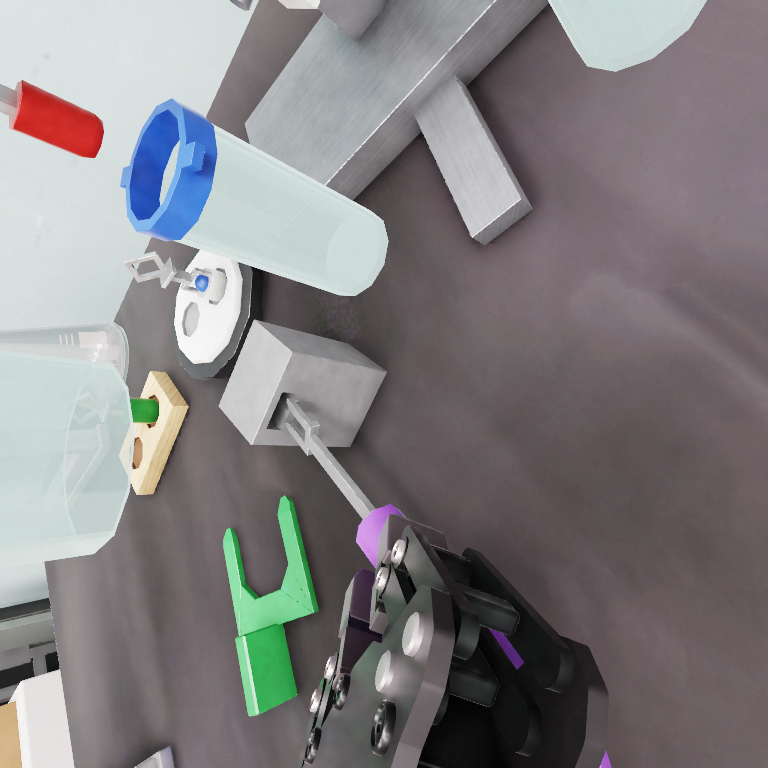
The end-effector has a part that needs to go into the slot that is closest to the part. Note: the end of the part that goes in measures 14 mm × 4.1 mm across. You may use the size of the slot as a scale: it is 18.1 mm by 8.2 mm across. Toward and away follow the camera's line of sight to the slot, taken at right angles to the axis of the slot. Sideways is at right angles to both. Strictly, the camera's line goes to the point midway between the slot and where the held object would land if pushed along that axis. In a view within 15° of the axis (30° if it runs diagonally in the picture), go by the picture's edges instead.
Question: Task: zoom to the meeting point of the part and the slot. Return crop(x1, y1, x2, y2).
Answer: crop(250, 320, 410, 480)
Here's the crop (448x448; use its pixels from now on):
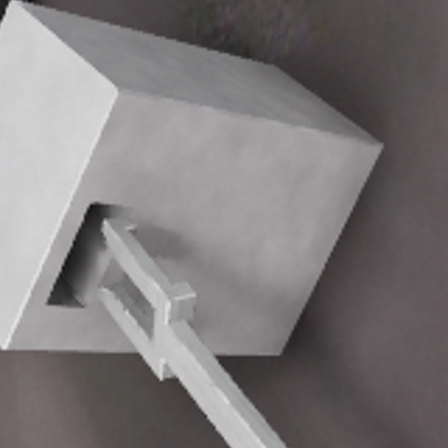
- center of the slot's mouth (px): (89, 256)
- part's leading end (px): (112, 255)
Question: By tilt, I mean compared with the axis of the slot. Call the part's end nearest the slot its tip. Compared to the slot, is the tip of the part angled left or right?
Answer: Right.
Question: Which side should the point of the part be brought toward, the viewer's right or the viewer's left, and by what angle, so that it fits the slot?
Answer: The viewer's left, 5°
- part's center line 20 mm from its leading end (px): (170, 330)
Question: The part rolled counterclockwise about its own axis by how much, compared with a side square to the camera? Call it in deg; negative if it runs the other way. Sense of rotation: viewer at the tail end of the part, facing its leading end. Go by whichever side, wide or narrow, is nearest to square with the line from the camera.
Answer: -34
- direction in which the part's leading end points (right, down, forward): [-0.55, -0.48, 0.68]
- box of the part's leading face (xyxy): [96, 214, 127, 296]
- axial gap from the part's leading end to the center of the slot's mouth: 3.2 mm
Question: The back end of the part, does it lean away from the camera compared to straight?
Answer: No
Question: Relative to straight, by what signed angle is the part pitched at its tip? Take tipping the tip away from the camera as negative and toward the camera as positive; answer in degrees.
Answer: -5°
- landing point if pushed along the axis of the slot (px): (101, 245)
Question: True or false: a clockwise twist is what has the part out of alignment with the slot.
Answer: False
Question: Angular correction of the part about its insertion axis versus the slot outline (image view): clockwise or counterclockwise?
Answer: clockwise
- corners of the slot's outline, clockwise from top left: (90, 201), (133, 207), (88, 308), (44, 305)
